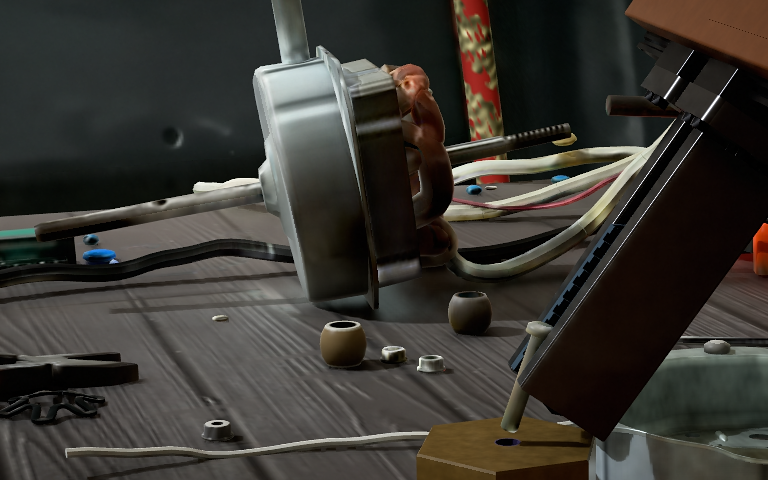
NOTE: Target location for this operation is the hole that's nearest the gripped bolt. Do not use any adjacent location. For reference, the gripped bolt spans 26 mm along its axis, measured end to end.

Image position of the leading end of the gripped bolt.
(508, 430)
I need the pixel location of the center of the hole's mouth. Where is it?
(507, 442)
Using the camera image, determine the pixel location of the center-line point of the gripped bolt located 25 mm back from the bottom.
(542, 328)
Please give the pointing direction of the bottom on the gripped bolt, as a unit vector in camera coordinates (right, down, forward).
[-0.30, 0.94, 0.16]
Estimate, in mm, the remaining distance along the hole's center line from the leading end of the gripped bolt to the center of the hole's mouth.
3.0 mm
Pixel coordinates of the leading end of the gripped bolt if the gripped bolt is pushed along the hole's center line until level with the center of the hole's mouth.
(508, 442)
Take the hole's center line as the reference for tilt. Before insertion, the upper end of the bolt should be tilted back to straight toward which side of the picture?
Left
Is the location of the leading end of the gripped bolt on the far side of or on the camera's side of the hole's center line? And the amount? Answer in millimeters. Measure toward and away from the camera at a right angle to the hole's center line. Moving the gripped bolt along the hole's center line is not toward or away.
camera's side, 0.4 mm
